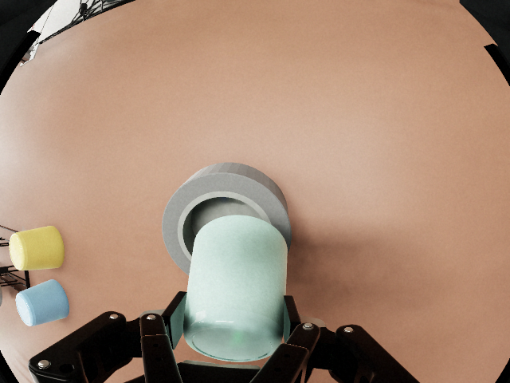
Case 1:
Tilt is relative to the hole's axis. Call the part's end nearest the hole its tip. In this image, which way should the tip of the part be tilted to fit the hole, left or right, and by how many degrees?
Right, 3 degrees

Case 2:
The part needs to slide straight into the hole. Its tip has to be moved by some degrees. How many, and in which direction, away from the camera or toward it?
13 degrees, away from the camera.

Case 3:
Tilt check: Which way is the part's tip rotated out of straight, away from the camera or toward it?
The tip is rotated 13° toward the camera.

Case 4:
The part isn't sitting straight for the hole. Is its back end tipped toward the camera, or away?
Away

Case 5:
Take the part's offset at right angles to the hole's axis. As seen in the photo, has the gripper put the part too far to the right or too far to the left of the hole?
It has put it too far to the right.

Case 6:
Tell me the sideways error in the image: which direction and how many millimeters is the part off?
Right, 15 mm

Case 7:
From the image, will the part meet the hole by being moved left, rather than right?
Yes
